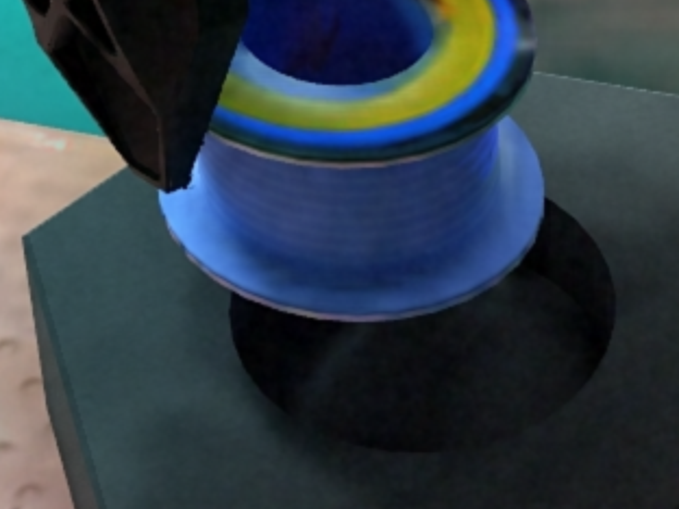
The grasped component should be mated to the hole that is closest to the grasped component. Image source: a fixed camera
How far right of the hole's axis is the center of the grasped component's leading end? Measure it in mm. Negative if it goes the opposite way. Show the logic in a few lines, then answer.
Leading end at (351, 190), hole at (423, 303)
Gap along the axis ≈ 13.3 mm
Pushed straight in, it lands at (355, 273)
Its miss has a component of 67.0 px left
Scale that way ≈ 8.86 px/mm
Offset = 67.0 / 8.86 = 7.6 mm
=> -7.6
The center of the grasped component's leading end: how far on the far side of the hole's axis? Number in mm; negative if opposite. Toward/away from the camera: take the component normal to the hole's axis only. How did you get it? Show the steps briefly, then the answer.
Leading end at (351, 190), hole at (423, 303)
Gap along the axis ≈ 13.3 mm
Pushed straight in, it lands at (355, 273)
Its miss has a component of 31.8 px farther from the camera
Scale that way ≈ 6.4 px/mm
Offset = 31.8 / 6.4 = 5.0 mm
=> 5.0
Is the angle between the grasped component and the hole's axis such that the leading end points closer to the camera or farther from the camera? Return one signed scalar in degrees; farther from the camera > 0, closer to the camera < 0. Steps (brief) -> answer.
If it were straight, the grasped component would be seen about 45° from end-on
It's seen about 51° from end-on
Its upper end leans 51 - 45 = 6° farther from the camera, so its leading end points closer to the camera
=> -6
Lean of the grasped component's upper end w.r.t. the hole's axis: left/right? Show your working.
Leading end at (351, 190)
20 mm back along its center line: (361, 45)
If it were straight, that would be at (346, 56)
The difference has a component of 15.1 px right
At about 9.43 px/mm, that's 15.1 / 9.43 = 1.6 mm
Its upper end leans asin(1.6 / 20) = 5° that way, so its leading end points left
=> right
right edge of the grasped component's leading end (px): (548, 197)
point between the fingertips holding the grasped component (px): (340, 80)
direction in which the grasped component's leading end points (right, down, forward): [-0.09, 0.74, 0.66]
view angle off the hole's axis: 43 degrees
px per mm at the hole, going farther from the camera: 6.5
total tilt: 7 degrees
